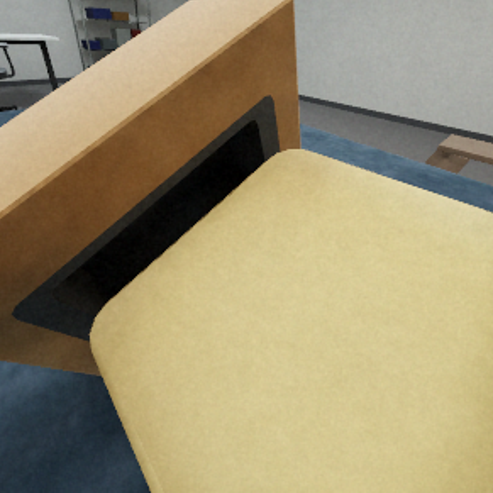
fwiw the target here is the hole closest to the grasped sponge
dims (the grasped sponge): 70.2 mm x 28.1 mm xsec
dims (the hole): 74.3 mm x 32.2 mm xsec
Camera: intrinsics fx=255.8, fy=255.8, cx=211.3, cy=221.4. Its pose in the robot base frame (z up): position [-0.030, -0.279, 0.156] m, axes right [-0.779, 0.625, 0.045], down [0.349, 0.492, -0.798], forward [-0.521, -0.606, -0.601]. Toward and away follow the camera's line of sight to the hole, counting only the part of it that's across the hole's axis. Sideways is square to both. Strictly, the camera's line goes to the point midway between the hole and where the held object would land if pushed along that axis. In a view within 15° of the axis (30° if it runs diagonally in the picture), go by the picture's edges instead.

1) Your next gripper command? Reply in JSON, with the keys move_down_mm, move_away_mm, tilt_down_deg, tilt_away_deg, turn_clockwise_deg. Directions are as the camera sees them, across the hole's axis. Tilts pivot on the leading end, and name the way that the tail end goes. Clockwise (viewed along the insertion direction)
{"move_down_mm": 0.5, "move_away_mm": -0.4, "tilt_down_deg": 1, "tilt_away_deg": 2, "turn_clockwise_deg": -2}
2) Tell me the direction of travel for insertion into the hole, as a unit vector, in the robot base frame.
[0.00, -1.00, 0.00]
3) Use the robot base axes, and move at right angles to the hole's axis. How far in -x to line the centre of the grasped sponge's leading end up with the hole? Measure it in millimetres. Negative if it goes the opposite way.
-0.6
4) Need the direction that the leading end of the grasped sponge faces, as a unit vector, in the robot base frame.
[0.00, -1.00, -0.03]
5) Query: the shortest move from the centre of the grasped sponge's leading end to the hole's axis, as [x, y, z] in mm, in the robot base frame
[0.6, 0.0, 0.0]
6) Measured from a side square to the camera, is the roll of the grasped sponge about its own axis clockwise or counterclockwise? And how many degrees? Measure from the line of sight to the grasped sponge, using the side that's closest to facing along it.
Clockwise, 11°
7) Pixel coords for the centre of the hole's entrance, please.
x=185, y=228
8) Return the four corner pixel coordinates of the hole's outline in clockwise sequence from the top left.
x=45, y=295, x=256, y=115, x=270, y=187, x=122, y=328
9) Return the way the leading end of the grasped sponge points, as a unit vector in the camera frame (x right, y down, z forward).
[-0.62, -0.47, 0.63]
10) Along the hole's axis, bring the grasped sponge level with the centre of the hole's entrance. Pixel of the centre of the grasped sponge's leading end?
x=186, y=227
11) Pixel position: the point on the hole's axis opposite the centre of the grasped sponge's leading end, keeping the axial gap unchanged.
x=209, y=250
